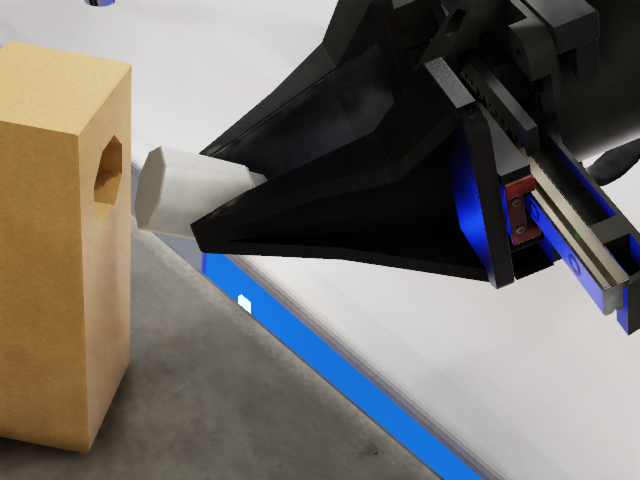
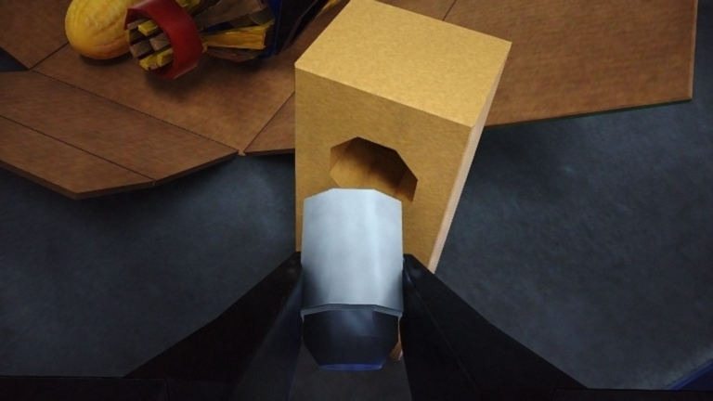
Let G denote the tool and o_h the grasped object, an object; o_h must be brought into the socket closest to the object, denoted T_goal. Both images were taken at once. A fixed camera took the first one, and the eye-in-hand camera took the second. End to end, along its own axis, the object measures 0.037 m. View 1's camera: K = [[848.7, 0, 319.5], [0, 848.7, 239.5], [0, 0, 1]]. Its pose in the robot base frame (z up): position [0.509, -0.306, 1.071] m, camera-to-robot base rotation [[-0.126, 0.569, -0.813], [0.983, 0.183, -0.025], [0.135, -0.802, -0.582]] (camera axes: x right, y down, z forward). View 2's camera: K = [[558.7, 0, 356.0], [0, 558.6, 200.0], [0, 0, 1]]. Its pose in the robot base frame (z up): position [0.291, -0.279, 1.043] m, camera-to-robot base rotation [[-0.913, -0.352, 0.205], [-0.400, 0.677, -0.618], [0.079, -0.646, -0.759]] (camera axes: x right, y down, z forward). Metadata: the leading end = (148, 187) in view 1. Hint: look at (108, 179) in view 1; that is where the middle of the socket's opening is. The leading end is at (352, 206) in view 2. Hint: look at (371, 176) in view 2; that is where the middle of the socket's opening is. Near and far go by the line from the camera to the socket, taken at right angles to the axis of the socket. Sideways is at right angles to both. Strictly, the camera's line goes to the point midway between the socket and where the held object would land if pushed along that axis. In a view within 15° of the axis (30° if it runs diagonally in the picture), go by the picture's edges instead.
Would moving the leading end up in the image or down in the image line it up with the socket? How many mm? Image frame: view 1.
0 mm
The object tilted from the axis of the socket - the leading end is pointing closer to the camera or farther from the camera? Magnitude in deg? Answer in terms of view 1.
Closer, 30°
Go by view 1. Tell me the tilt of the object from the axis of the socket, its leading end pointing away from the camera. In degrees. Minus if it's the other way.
-30
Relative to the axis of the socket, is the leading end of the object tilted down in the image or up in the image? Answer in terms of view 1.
Up
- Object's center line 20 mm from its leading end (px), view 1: (215, 201)
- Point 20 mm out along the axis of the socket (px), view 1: (180, 193)
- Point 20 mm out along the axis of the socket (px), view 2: (337, 233)
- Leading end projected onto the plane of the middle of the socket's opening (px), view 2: (370, 175)
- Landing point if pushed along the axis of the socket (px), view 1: (108, 179)
